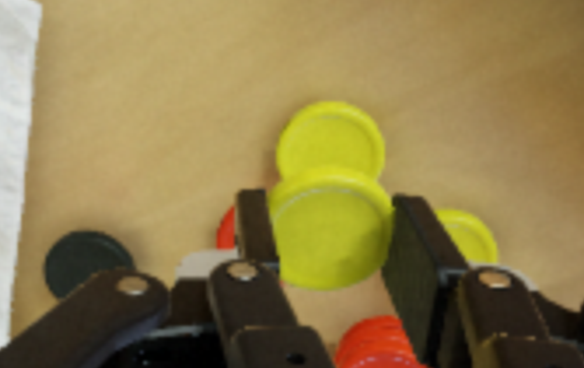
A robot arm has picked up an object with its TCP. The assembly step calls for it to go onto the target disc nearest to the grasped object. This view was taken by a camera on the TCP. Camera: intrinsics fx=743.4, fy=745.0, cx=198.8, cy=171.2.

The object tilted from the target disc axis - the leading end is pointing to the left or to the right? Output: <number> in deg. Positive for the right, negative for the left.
-6.5

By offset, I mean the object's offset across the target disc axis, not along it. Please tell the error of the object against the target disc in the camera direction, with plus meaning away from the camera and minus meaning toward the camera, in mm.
-5.8 mm

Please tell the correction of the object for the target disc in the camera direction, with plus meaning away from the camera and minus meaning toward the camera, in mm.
+5.8 mm

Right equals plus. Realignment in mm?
1.8 mm

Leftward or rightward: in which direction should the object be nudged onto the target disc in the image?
Rightward

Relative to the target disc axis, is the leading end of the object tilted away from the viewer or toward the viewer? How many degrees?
Toward, 6.2°

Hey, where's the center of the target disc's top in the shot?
(329, 158)

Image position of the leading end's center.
(323, 223)

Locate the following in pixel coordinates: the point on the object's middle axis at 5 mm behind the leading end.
(326, 236)

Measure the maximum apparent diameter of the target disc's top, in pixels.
110 px

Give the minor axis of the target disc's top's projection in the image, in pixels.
98 px

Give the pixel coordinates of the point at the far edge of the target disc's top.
(330, 206)

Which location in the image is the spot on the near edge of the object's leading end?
(323, 164)

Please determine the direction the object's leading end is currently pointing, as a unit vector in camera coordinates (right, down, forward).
[0.02, -0.51, 0.86]

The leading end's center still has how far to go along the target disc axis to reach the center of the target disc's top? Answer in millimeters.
Can't tell exactly at this size: probably 45 to 68 mm. A closer look would help.

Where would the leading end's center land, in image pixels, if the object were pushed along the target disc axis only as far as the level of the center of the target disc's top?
(323, 139)
